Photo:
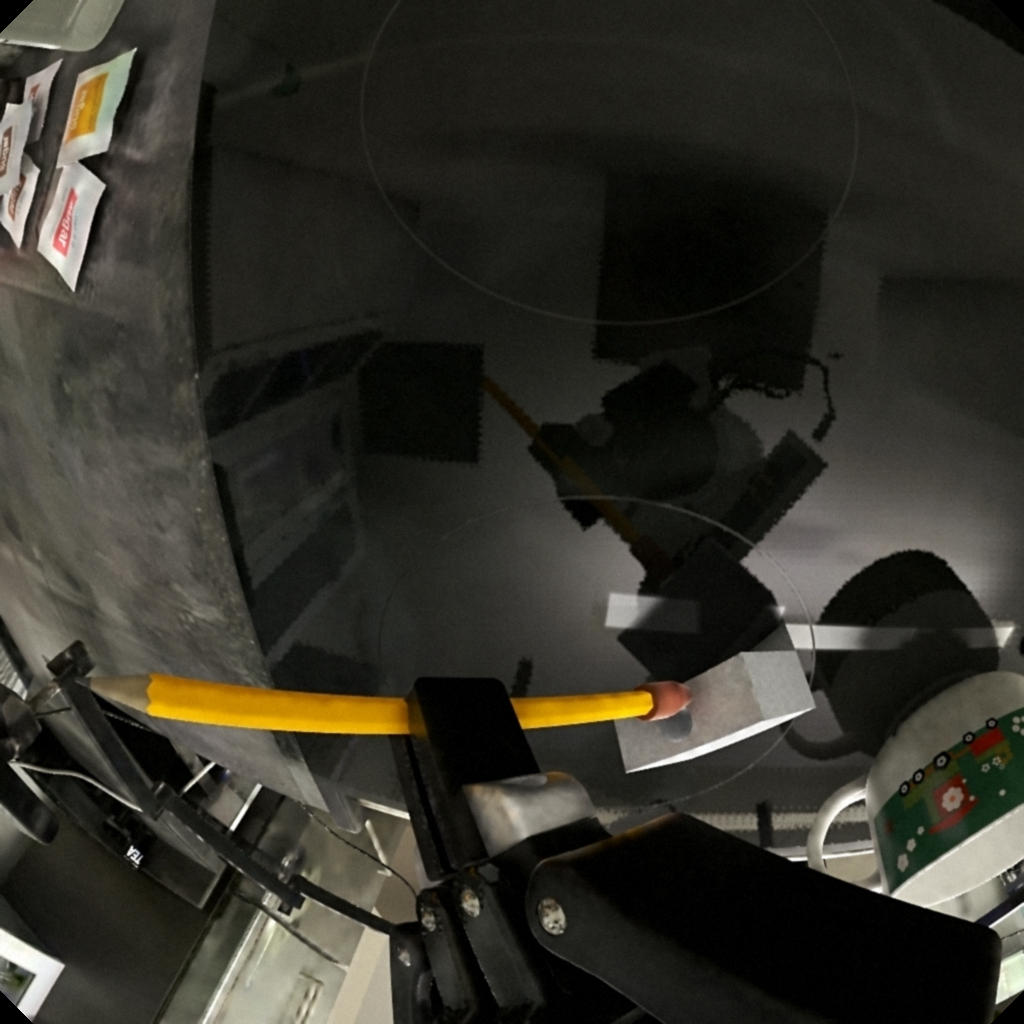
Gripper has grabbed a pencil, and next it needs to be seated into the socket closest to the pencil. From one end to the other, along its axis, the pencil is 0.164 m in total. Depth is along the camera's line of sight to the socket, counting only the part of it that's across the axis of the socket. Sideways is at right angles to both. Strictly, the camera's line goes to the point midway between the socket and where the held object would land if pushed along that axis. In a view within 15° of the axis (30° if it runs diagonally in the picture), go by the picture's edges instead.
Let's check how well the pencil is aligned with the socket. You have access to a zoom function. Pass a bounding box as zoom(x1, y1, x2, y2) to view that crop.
zoom(530, 590, 760, 820)
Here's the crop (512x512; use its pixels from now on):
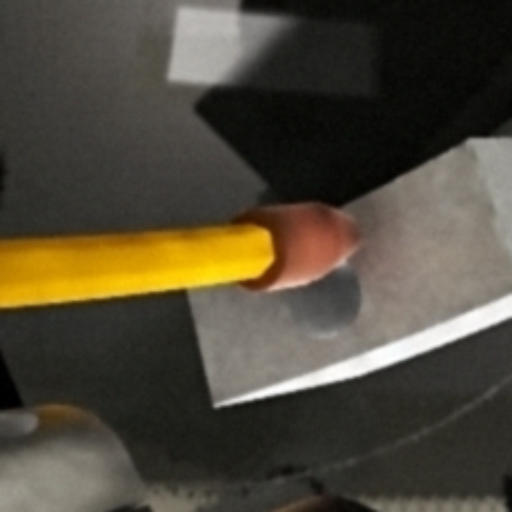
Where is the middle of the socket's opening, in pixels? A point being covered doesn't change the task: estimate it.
[323, 297]
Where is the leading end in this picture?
[342, 238]
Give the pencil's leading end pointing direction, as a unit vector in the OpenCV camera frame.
[0.80, 0.21, 0.57]
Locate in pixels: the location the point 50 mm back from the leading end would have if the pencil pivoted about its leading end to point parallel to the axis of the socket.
[82, 254]
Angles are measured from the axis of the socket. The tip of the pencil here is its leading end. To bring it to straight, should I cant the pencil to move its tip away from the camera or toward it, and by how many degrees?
Tip toward the camera, 5°
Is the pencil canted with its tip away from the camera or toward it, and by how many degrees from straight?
Tip away from the camera, 5°
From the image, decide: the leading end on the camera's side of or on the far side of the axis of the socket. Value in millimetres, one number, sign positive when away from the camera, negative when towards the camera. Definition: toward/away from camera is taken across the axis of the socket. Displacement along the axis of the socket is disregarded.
-5.7
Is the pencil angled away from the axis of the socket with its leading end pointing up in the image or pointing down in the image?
Up
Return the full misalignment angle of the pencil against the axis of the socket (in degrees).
6°
